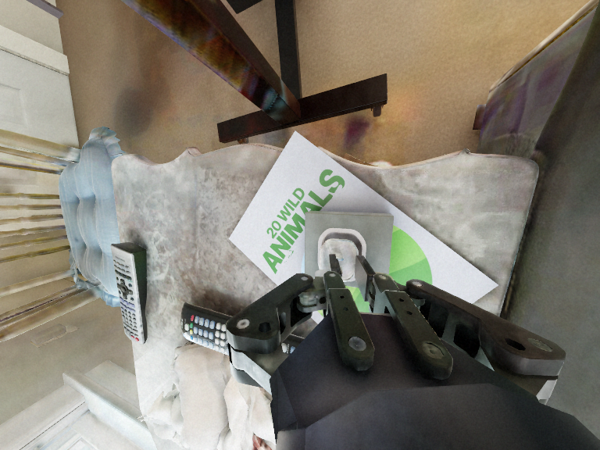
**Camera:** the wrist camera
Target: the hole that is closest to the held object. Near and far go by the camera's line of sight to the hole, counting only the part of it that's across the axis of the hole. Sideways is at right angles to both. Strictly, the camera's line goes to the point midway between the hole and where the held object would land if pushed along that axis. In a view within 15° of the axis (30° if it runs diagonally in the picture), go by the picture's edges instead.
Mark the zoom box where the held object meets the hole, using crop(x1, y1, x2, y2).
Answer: crop(290, 200, 390, 300)
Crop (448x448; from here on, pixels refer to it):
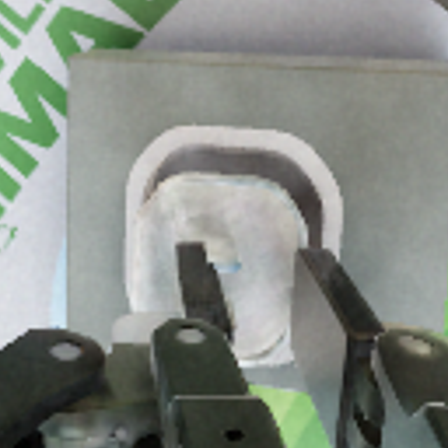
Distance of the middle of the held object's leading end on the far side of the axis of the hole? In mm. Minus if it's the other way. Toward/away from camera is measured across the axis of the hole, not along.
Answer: 4
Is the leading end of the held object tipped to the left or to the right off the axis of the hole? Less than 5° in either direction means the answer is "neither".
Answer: left
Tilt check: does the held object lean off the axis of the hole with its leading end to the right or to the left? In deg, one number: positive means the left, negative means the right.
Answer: 13
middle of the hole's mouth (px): (227, 246)
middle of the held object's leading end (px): (216, 267)
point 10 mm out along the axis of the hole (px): (221, 261)
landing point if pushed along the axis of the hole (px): (219, 260)
